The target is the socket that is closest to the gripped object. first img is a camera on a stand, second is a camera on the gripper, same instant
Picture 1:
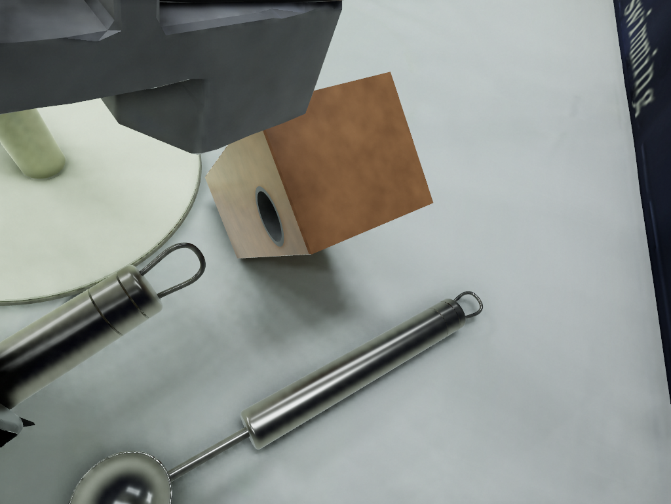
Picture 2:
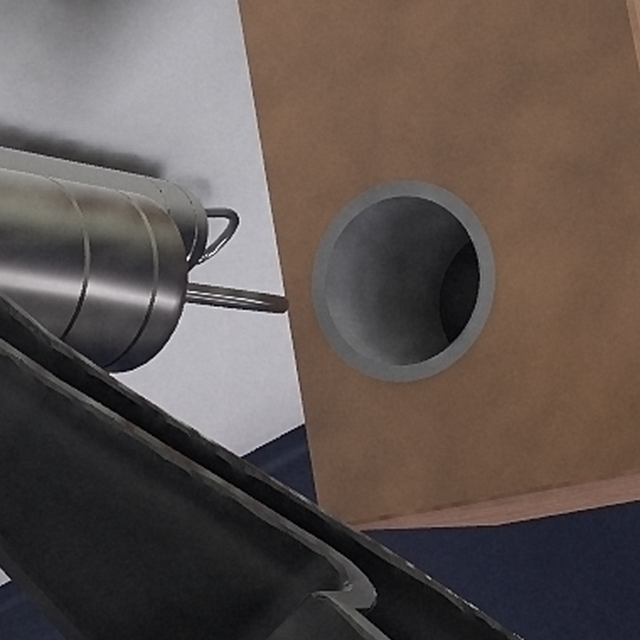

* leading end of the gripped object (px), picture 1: [201, 252]
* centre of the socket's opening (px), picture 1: [269, 216]
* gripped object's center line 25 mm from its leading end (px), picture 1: [119, 303]
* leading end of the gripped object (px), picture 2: [263, 303]
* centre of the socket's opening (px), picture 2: [400, 280]
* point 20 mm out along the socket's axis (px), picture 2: [303, 262]
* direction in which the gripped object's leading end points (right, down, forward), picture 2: [0.72, 0.09, 0.69]
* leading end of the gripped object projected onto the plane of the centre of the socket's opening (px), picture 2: [380, 321]
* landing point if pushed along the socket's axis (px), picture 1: [275, 224]
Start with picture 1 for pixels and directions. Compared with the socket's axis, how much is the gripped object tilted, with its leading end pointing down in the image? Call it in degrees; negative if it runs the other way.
-11.8
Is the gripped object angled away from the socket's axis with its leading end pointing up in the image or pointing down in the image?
up
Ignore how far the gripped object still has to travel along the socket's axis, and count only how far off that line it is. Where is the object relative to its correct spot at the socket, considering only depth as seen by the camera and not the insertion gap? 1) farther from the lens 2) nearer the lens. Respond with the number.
2
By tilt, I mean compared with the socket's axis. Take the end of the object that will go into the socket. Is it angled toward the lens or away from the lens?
Toward the lens
